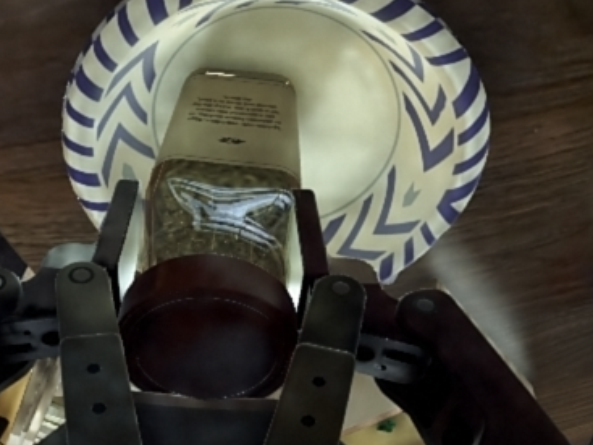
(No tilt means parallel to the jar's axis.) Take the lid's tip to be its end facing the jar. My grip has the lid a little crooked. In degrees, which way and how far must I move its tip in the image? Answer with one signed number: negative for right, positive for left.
-4°

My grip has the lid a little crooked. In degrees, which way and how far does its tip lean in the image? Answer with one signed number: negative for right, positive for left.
4°

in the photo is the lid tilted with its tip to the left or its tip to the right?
left

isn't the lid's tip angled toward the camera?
no

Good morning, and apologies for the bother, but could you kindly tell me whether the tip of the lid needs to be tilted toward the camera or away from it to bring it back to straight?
Toward

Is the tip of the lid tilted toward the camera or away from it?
away
